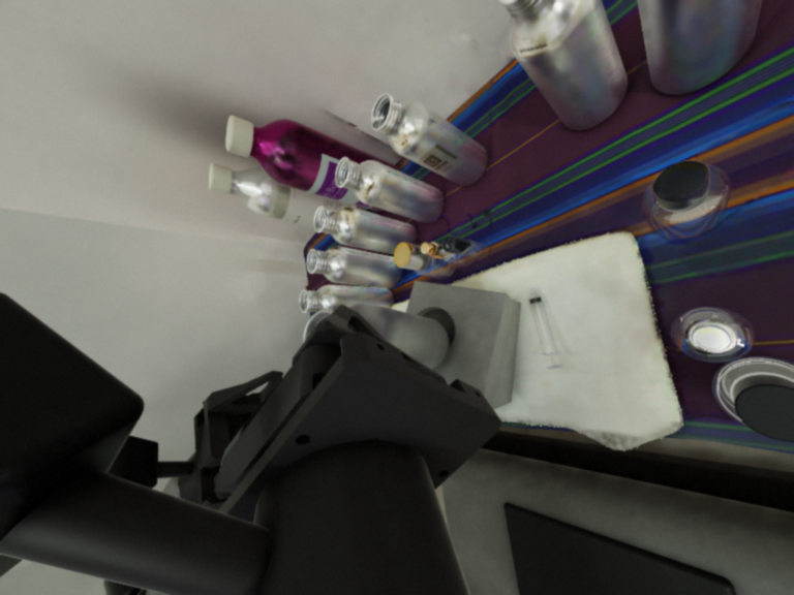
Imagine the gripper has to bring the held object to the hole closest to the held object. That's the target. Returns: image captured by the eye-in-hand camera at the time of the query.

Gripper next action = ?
Swing the held object's tail end 5° up in the image and 4° farther from the camera, pivoting on its leading end. Move the held object 14 mm up in the image. Then guide it straight in.
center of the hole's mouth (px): [431, 331]
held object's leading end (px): [426, 343]
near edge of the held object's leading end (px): [448, 350]
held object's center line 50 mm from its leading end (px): [403, 342]
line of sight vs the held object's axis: 24°
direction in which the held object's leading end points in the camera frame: [0.50, 0.15, 0.85]
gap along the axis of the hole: 4 mm
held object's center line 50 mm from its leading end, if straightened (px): [401, 336]
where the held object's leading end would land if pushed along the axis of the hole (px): [427, 343]
